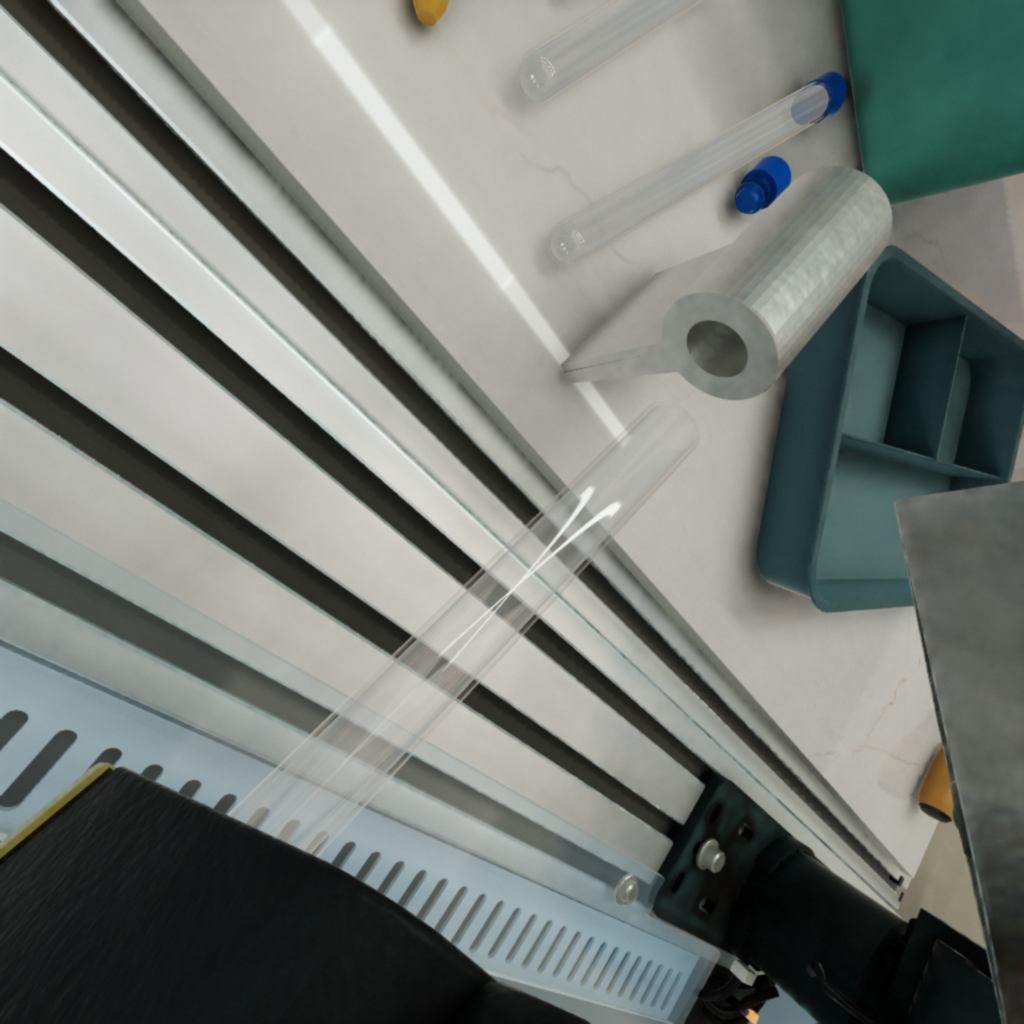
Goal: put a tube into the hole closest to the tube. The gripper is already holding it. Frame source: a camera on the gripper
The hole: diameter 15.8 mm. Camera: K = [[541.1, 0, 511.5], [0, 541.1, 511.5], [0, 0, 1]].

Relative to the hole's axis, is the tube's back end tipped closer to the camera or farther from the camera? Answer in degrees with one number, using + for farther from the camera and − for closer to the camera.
-7.0
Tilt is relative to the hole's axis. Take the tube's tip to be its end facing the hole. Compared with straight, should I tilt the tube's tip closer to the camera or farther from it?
Closer to the camera.
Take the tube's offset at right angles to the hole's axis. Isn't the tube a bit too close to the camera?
Yes
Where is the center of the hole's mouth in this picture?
(716, 349)
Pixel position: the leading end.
(671, 427)
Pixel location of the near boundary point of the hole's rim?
(733, 329)
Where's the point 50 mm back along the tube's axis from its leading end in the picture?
(520, 581)
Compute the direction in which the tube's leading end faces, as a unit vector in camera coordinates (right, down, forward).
[0.67, -0.62, 0.41]
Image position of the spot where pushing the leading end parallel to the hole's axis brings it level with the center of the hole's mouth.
(734, 356)
